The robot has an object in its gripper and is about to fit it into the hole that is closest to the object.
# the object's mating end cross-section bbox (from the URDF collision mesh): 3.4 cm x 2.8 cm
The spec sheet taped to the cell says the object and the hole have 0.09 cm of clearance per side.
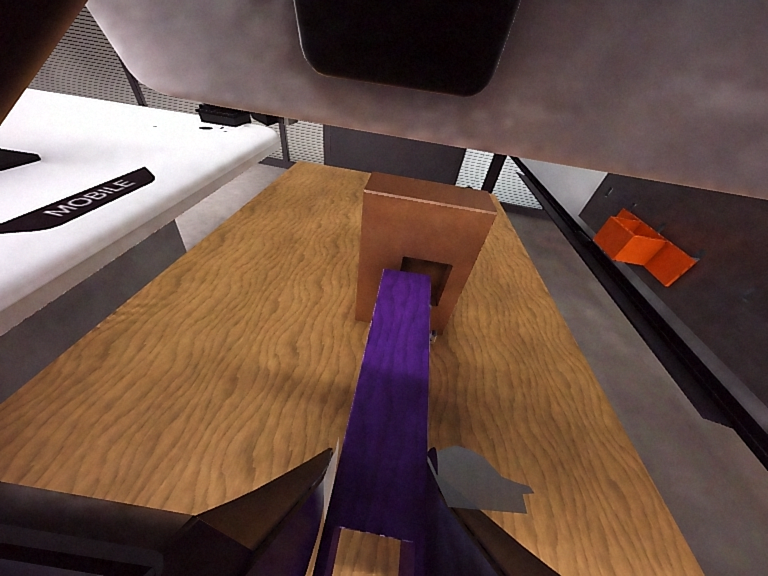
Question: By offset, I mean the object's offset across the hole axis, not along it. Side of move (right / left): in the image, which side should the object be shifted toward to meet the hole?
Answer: Right
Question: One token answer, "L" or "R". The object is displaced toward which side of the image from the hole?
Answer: L
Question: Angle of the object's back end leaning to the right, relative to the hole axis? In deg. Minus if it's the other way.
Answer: -1
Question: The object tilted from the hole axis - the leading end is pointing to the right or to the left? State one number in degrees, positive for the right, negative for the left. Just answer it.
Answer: 1
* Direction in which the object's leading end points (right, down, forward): [0.14, -0.68, 0.72]
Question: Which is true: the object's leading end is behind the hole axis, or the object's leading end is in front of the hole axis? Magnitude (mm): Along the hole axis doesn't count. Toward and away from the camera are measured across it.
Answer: Behind, 3.9 mm
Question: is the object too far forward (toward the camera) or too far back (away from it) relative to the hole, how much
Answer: too far back, 3.9 mm
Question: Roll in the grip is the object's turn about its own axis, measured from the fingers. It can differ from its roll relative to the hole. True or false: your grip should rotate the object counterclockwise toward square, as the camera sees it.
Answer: False
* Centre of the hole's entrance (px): [421, 283]
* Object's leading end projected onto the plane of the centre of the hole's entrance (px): [404, 287]
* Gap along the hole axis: 4.5 mm
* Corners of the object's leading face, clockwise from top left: [383, 267], [431, 274], [421, 312], [380, 306]
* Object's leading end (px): [403, 291]
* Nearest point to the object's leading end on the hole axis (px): [421, 288]
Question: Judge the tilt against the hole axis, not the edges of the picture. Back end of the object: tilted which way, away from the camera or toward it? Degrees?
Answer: Away from the camera, 2°
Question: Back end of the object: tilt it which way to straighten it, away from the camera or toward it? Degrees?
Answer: Toward the camera, 2°
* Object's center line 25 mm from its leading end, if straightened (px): [400, 321]
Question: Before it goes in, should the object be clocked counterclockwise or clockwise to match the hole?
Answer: clockwise
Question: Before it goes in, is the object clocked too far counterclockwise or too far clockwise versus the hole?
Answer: counterclockwise
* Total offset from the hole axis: 11.5 mm
